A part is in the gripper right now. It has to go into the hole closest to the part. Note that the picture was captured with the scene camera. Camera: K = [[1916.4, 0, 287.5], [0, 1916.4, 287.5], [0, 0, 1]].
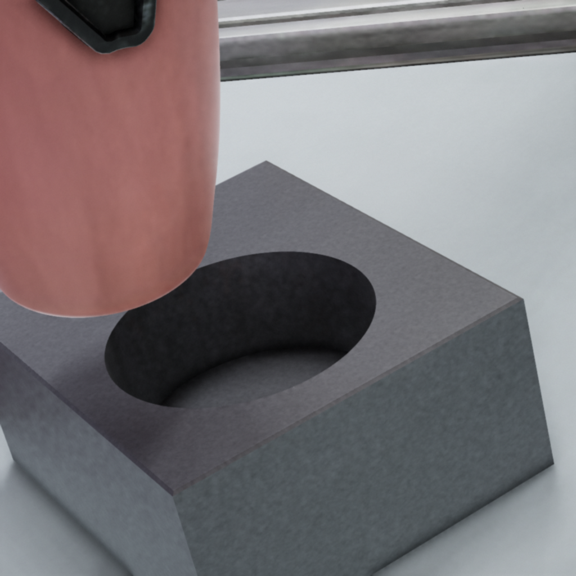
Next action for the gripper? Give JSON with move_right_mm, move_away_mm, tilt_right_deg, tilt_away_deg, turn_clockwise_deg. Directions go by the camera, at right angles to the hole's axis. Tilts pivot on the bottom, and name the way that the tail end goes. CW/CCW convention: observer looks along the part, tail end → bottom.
{"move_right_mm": 28.2, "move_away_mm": 5.1, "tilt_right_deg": -5, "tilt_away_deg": 8, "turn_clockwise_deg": 0}
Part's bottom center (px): [101, 253]
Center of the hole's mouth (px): [239, 325]
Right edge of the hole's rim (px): [372, 286]
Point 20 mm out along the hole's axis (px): [221, 259]
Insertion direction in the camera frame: [0.22, 0.84, 0.50]
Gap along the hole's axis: 34.0 mm
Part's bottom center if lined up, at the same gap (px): [208, 212]
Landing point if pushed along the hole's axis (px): [136, 366]
